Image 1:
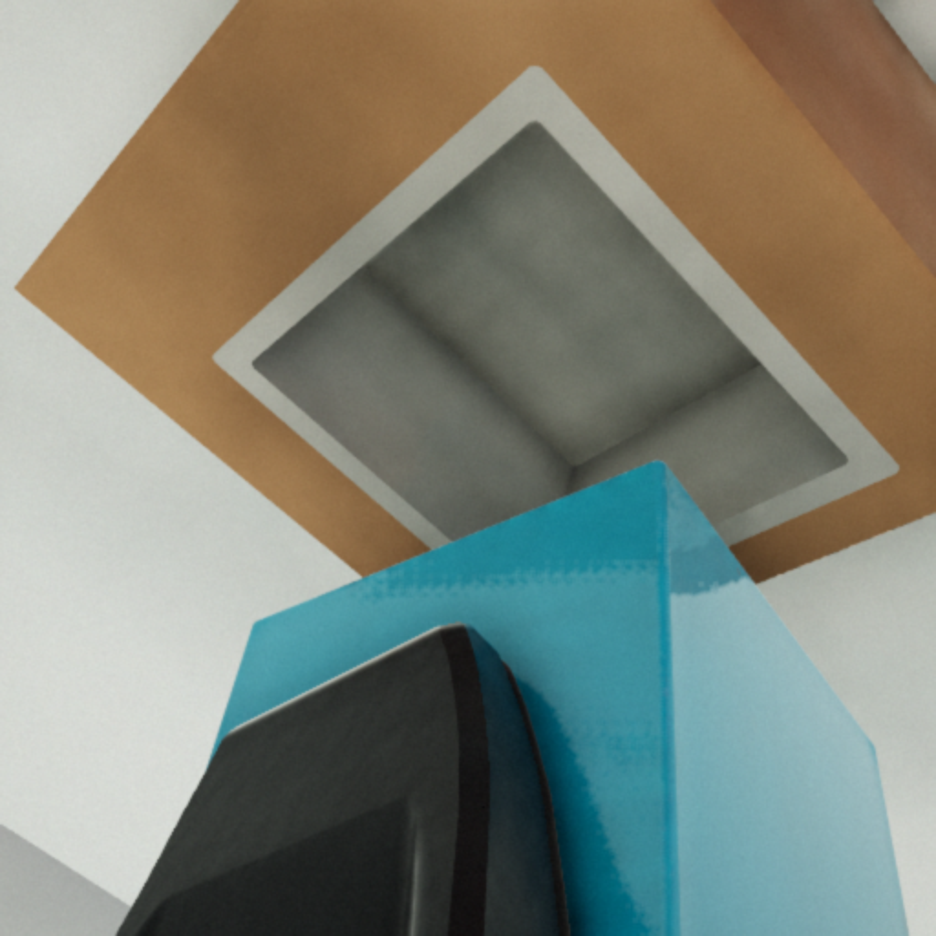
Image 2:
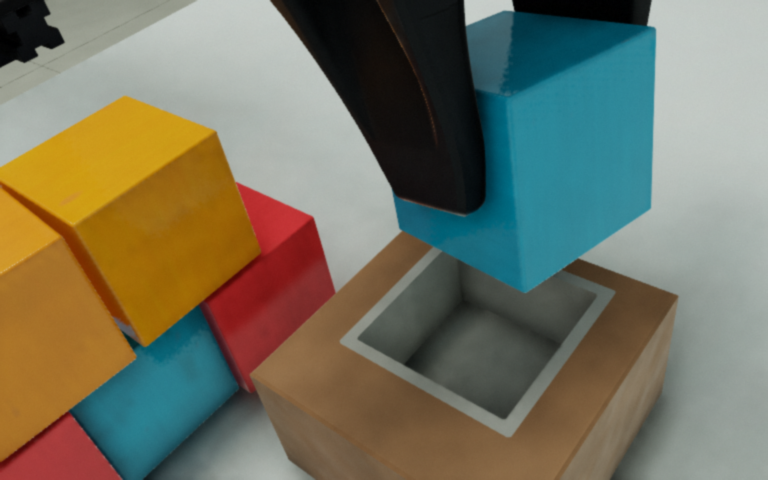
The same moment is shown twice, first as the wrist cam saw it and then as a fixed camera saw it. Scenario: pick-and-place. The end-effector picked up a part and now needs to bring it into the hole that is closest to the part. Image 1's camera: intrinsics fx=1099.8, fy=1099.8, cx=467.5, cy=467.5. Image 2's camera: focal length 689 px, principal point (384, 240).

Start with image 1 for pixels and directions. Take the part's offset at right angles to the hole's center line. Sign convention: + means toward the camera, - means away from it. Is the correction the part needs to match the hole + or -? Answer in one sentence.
The correction is +.

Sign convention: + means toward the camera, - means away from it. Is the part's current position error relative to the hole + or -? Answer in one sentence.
The error is -.

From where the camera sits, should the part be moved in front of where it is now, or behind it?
in front

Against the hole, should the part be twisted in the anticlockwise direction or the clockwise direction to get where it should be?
anticlockwise

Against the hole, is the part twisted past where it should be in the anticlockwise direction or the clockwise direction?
clockwise

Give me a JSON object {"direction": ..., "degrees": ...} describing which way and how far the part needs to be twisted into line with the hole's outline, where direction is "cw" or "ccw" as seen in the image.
{"direction": "ccw", "degrees": 12}

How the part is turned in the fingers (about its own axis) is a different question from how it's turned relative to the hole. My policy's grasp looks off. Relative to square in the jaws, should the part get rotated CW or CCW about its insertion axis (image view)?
CCW

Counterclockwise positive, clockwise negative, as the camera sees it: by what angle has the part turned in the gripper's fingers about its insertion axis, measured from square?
-2°

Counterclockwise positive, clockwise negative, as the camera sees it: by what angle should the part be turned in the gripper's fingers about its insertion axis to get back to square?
2°

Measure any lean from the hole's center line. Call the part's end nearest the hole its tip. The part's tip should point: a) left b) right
b

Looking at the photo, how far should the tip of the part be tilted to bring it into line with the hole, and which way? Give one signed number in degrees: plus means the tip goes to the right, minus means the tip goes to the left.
10°

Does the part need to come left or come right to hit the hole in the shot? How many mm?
Left, 10.5 mm

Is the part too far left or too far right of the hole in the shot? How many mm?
Right, 10.5 mm

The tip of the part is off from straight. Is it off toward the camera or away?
away

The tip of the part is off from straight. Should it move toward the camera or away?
toward
